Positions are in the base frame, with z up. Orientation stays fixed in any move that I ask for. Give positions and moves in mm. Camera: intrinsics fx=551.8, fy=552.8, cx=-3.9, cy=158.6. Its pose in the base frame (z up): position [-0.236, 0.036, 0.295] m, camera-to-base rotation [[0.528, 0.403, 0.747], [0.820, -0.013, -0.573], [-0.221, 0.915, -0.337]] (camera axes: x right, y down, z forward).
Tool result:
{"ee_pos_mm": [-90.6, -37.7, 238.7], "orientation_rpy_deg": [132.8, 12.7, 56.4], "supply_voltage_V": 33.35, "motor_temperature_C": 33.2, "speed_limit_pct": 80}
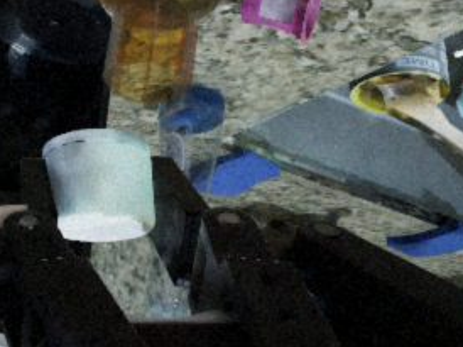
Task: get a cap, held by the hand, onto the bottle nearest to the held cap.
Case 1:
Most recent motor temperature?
33.2 C
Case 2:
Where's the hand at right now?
[-90.6, -37.7, 238.7]
